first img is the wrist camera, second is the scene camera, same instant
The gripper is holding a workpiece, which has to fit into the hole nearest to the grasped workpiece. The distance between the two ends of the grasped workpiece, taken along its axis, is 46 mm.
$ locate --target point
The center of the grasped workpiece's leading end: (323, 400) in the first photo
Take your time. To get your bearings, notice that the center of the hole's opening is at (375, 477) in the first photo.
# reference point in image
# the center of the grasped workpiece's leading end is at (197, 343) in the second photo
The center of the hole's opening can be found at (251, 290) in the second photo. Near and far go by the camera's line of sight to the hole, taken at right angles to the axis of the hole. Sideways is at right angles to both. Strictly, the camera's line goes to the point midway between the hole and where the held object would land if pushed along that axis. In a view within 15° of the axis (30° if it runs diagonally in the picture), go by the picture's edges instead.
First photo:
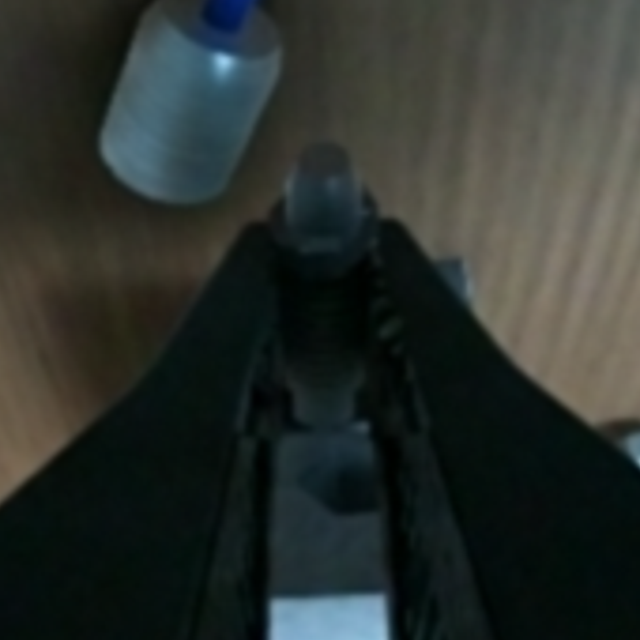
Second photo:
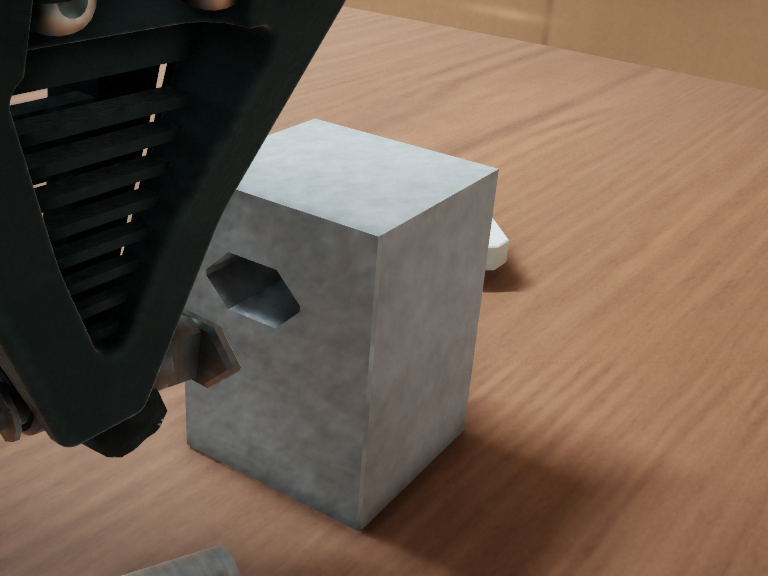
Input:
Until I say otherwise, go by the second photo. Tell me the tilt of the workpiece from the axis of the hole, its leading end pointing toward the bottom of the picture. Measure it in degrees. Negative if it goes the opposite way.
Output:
9.6
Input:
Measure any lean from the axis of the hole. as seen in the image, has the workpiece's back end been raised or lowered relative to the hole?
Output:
it's been raised.
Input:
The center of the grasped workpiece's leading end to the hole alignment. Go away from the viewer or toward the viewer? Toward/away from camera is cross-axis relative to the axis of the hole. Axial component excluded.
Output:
away
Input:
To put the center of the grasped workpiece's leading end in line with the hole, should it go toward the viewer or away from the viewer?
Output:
away
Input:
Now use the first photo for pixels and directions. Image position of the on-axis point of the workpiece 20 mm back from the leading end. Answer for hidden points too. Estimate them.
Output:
(323, 318)
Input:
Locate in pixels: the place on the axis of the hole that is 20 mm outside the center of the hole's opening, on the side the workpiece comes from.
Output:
(368, 400)
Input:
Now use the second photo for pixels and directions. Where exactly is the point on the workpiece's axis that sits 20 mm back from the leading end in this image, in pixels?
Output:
(99, 374)
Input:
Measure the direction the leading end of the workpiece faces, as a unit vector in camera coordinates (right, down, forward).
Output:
[0.59, -0.19, 0.78]
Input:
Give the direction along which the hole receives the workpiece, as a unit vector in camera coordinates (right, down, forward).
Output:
[0.54, -0.35, 0.76]
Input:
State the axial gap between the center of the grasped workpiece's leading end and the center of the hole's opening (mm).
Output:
20.9
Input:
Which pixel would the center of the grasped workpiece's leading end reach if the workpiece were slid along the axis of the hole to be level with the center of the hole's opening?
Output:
(275, 298)
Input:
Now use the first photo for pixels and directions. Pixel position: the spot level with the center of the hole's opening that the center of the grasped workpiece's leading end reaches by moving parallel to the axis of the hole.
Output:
(335, 480)
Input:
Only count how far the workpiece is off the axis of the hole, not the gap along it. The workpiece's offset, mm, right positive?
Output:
-5.8 mm
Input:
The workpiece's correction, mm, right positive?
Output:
5.8 mm
